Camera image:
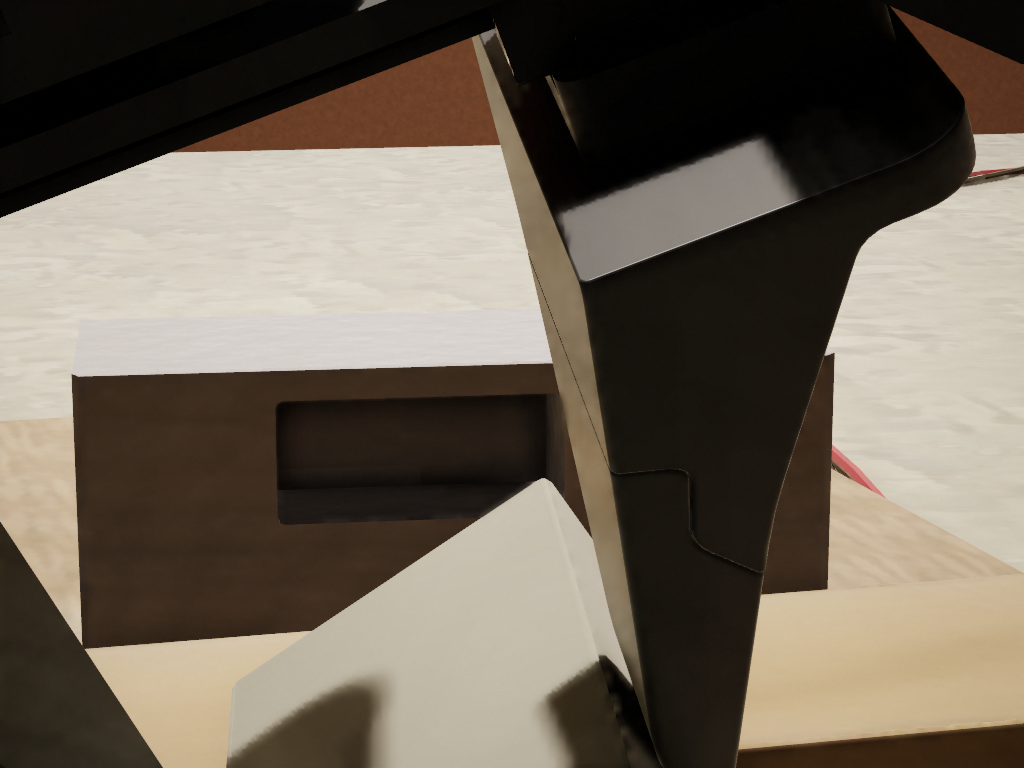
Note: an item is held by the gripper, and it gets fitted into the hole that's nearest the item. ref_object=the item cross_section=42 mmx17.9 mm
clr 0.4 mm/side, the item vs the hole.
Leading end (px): [432, 640]
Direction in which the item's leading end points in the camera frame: [-0.08, -0.27, 0.96]
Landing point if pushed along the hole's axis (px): [366, 426]
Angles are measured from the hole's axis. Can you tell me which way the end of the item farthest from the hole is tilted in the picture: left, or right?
Left
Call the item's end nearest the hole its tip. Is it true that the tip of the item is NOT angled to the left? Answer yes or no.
yes
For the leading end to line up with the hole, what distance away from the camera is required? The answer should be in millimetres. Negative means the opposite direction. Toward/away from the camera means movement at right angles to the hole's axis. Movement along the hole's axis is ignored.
7.4
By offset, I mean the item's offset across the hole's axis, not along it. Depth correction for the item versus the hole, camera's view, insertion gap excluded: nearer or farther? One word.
farther
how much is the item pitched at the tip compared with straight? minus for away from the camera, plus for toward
+2°
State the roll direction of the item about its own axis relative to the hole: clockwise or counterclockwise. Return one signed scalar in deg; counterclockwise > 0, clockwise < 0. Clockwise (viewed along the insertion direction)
34
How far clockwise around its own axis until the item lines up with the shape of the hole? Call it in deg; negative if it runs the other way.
34
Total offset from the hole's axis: 9.7 mm
